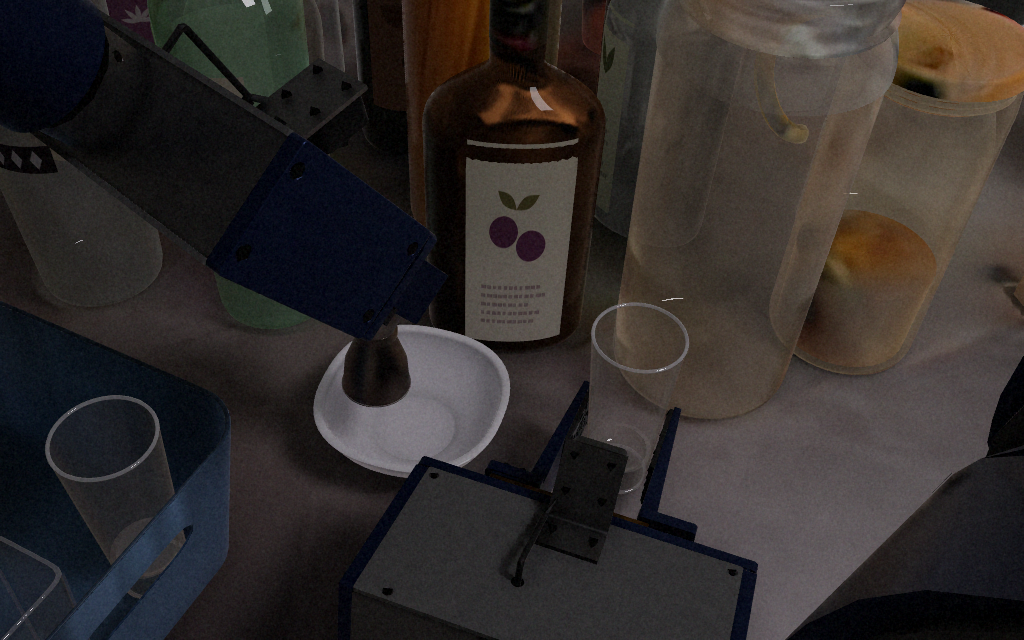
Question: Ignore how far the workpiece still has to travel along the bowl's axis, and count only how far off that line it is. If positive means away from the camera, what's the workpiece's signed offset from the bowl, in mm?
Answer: -12.3 mm
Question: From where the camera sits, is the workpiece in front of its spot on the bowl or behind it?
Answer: in front
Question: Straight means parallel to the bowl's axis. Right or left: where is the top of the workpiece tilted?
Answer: right
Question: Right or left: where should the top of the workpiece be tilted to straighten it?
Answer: left
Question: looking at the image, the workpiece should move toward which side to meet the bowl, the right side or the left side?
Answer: the right side
